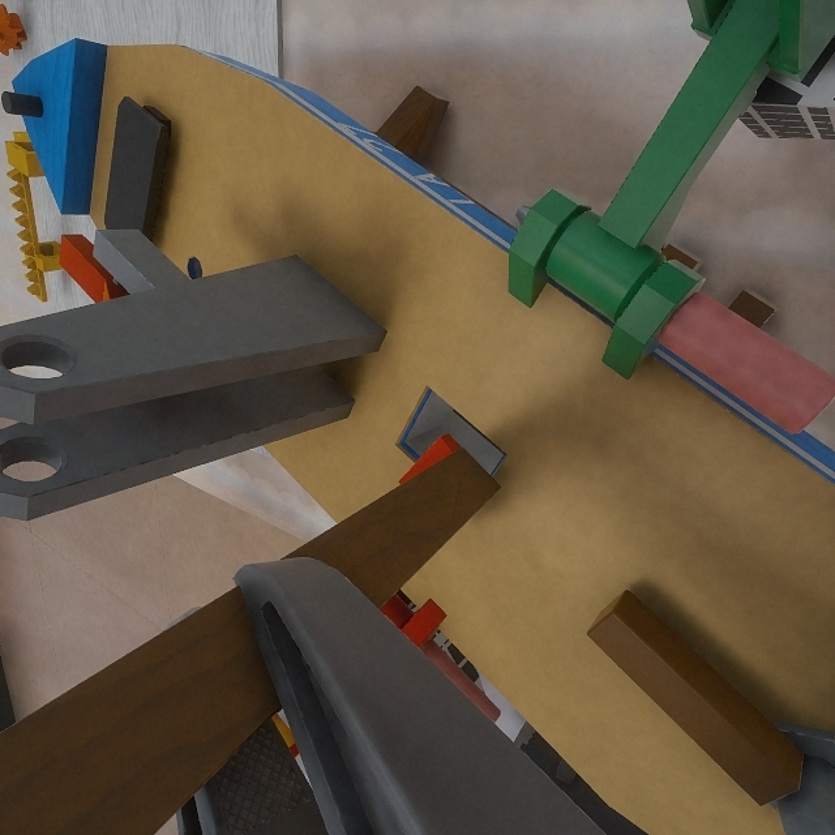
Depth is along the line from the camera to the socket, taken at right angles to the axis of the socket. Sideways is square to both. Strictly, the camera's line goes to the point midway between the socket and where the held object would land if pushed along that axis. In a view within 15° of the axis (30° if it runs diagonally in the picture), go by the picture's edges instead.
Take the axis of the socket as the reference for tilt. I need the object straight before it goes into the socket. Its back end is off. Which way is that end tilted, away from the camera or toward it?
Toward the camera.

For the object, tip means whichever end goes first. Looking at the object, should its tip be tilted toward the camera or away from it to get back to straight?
toward

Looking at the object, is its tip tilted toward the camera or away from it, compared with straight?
away

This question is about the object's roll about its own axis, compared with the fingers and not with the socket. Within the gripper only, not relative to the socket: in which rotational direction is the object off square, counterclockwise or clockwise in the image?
Clockwise

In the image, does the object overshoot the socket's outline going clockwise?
Yes.

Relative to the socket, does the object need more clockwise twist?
No.

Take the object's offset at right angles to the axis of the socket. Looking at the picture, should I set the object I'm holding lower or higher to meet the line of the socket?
higher
